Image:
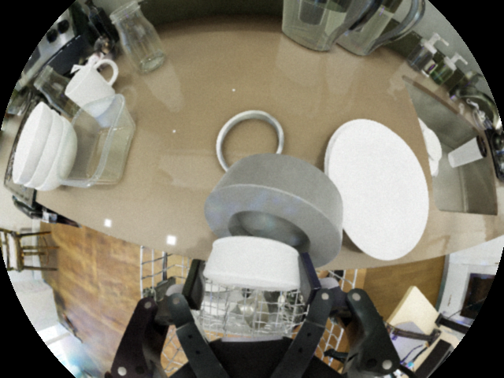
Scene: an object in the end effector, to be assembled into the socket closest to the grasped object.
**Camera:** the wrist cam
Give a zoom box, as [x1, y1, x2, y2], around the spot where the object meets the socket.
[170, 120, 370, 320]
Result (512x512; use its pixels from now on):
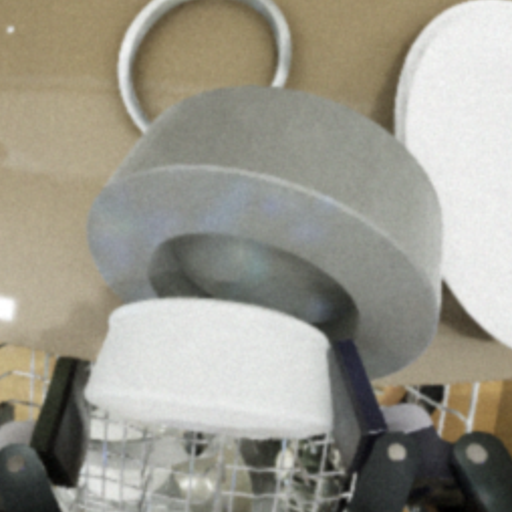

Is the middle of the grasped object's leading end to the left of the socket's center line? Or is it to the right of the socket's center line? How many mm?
5.7 mm left

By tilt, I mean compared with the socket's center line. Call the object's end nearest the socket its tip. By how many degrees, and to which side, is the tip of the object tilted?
14° to the left

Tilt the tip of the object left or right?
Right

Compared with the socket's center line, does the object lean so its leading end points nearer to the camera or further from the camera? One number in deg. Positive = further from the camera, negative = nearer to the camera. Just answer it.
-7

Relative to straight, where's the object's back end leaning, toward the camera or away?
It's leaning away from the camera.

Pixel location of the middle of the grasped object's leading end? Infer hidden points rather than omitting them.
(219, 335)

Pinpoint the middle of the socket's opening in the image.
(249, 307)

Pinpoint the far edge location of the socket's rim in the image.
(231, 347)

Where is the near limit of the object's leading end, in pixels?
(235, 298)

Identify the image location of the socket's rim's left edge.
(146, 267)

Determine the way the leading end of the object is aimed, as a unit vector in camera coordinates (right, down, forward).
[0.13, -0.79, 0.59]

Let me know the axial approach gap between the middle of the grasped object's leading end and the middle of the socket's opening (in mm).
13.0

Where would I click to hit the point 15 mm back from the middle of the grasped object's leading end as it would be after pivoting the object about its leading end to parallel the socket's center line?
(201, 376)

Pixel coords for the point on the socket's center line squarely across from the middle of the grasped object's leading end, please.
(236, 341)

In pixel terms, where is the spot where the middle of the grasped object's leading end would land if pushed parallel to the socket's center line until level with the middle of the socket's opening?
(232, 301)
